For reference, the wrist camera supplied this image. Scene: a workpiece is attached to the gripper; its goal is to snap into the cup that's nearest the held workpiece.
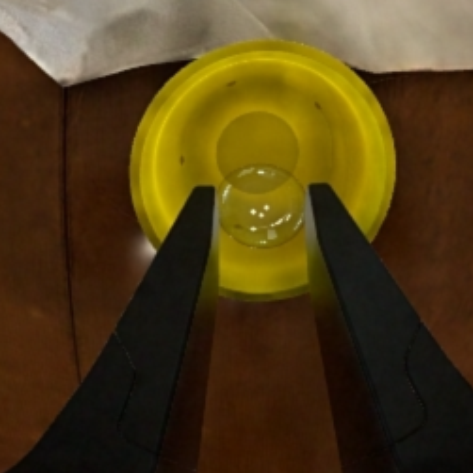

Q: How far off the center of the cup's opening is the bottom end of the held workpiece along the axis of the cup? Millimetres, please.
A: Unclear from nearly end-on: roughly 0 to 6 mm. A look from the side would help.
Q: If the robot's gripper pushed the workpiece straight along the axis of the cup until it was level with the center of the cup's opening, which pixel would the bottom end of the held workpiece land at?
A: (259, 197)
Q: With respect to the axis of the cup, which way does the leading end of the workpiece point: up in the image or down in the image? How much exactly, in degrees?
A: Up, 10°
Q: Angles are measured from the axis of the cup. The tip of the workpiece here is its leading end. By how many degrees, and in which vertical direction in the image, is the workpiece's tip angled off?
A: 10° up
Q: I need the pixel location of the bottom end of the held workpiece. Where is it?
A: (260, 201)
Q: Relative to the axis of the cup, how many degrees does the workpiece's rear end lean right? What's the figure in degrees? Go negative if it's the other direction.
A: 1
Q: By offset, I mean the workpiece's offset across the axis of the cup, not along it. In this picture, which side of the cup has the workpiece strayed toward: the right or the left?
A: It has strayed toward the left.
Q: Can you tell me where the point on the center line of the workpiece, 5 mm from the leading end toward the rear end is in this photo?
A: (262, 211)
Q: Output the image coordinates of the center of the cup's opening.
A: (265, 178)
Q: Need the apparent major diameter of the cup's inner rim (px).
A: 248 px
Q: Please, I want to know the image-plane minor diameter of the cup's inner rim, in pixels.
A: 238 px
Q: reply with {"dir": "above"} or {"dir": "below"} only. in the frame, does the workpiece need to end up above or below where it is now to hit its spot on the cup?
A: {"dir": "above"}
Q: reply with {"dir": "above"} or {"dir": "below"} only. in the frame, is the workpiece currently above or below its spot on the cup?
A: {"dir": "below"}
